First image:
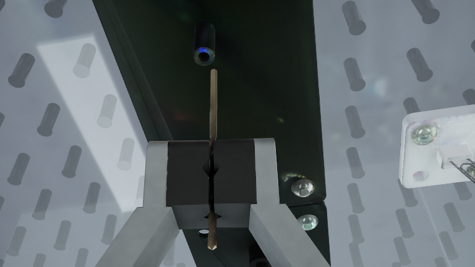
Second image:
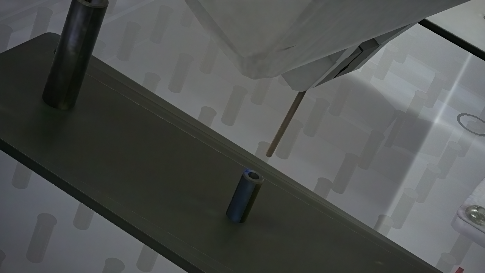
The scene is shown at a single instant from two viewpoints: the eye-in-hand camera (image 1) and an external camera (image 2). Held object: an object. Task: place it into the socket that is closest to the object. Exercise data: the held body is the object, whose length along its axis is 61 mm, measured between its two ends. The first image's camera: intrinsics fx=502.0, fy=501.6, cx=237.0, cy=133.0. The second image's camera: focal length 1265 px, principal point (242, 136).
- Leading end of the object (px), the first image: (213, 71)
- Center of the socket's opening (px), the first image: (203, 57)
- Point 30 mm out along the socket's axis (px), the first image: (201, 118)
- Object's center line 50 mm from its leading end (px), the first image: (212, 206)
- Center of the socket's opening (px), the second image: (253, 175)
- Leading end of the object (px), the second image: (268, 155)
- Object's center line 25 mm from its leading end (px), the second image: (301, 93)
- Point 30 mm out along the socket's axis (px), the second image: (287, 97)
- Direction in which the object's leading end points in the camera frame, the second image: [-0.39, 0.75, 0.54]
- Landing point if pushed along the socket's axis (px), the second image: (260, 173)
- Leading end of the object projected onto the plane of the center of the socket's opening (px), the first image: (214, 57)
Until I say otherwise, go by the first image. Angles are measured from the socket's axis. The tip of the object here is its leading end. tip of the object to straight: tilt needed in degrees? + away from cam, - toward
+4°
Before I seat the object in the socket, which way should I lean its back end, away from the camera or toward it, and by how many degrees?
Toward the camera, by 4 degrees.
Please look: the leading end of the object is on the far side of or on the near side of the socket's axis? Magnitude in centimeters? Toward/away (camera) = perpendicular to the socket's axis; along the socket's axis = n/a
Far side, 0.02 cm
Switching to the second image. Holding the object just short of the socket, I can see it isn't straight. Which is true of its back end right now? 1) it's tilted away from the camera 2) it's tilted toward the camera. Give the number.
2
